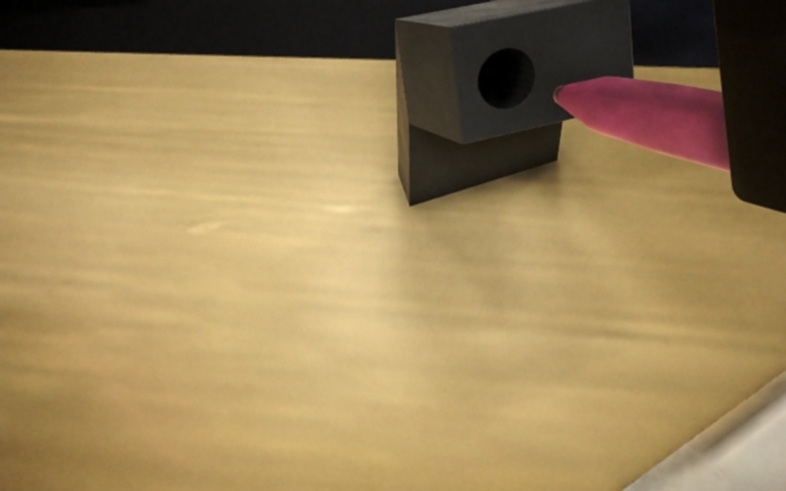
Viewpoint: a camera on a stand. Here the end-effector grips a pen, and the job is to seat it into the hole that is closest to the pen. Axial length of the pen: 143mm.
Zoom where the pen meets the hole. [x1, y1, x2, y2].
[370, 0, 730, 360]
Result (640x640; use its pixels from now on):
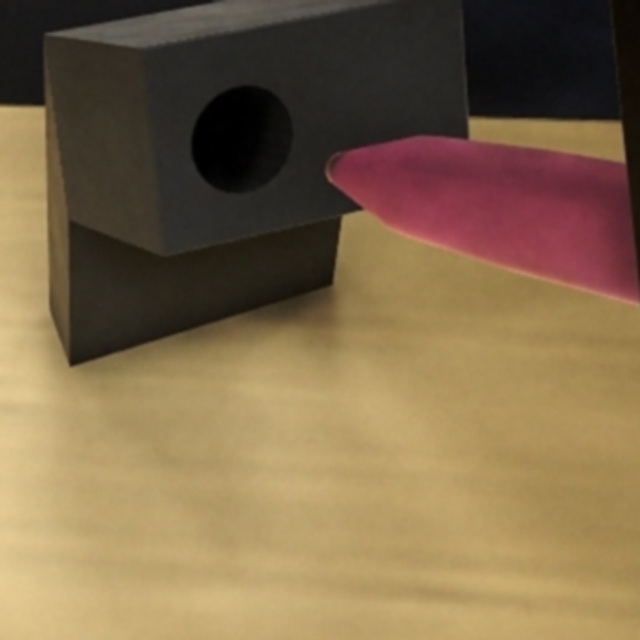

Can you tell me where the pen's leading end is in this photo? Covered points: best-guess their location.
(335, 167)

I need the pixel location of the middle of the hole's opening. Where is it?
(242, 139)

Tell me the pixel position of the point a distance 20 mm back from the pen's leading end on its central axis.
(464, 196)

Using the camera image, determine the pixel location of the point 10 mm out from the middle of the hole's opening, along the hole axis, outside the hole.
(287, 150)

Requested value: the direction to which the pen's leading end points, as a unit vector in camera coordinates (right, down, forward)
[-0.43, -0.26, 0.87]

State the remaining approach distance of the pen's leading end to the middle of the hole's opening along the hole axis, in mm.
20 mm

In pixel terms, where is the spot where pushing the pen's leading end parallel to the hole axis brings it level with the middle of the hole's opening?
(239, 144)

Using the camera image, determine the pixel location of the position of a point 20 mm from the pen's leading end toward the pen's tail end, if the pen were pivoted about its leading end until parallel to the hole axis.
(452, 194)

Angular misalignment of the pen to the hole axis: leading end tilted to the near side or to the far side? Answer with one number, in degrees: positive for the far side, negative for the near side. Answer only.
-4

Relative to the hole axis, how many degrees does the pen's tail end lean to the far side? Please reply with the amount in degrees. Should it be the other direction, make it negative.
4

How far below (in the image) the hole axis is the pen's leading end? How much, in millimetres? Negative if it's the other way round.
1
